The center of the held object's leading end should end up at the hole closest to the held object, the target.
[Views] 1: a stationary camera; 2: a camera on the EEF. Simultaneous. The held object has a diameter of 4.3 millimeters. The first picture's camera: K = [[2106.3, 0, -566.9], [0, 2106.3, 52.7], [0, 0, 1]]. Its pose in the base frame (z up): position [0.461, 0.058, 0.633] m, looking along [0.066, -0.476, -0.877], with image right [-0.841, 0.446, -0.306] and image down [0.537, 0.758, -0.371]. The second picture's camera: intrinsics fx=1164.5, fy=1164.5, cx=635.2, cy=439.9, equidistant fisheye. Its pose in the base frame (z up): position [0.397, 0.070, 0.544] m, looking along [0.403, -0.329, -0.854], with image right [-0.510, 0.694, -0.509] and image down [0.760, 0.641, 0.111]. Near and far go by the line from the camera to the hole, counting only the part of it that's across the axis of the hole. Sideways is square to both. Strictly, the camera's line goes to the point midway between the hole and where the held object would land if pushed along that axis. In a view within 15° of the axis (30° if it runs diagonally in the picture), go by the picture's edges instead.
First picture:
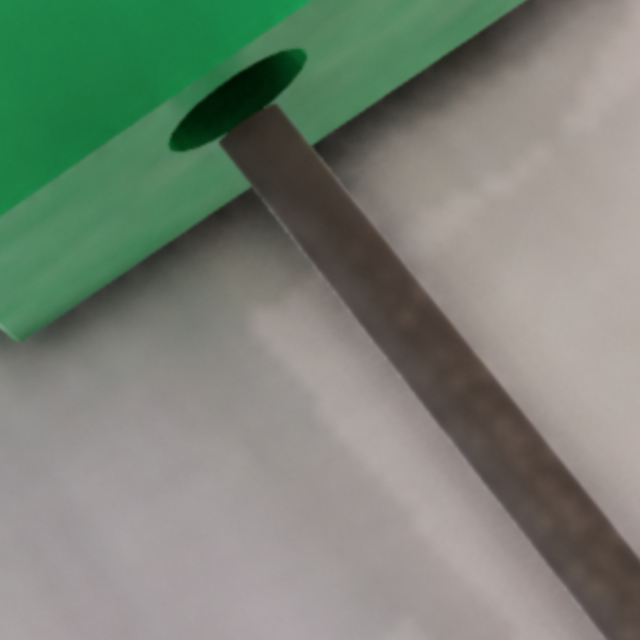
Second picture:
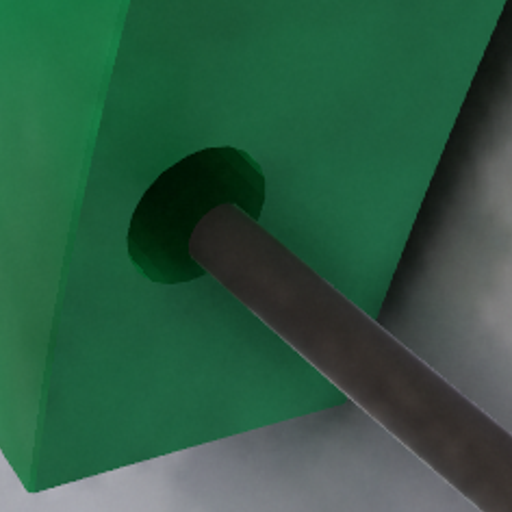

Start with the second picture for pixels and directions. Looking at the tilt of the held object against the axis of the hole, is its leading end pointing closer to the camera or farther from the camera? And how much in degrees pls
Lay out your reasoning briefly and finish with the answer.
If it were straight, the held object would be seen about 49° from end-on
It's seen about 55° from end-on
Its rear end leans 55 - 49 = 6° farther from the camera, so its leading end points closer to the camera
=> Closer, 6 degrees
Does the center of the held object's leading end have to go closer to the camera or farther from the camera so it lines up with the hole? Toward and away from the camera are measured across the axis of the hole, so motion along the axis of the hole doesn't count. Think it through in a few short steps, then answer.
The second picture: leading end at x=215, y=232, hole at x=197, y=217
The first picture: leading end at x=247, y=123, hole at x=237, y=101
Let g be the gap along the axis, d the offset away from the second picture's camera, and s the offset to the right in the second picture
s ≈ 0.2 mm
In the second picture it looks 1.5 mm out along the axis: 0.74 g + 0.68 d = 1.5
In the first picture it looks -0.4 mm across the axis (right is positive): -0.73 d + 0.68 s = -0.4
Solving: g = 1.4 mm, d = 0.7 mm
=> Closer
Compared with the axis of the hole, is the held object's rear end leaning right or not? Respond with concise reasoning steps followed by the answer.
Leading end at x=215, y=232
20 mm back along its center line: x=439, y=424
If it were straight, that would be at x=407, y=434
The difference has a component of 30.4 px right
At about 18.1 px/mm, that's 30.4 / 18.1 = 1.7 mm
Its rear end leans asin(1.7 / 20) = 5° that way, so its leading end points left
=> Yes
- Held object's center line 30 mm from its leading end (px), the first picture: x=571, y=534
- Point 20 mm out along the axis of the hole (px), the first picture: x=451, y=358
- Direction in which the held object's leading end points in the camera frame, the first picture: [-0.50, -0.79, 0.35]
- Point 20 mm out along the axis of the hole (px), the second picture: x=385, y=416
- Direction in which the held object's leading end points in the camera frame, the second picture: [-0.77, -0.61, 0.22]
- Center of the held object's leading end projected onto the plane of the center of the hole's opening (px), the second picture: x=204, y=220
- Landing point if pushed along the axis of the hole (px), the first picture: x=233, y=106
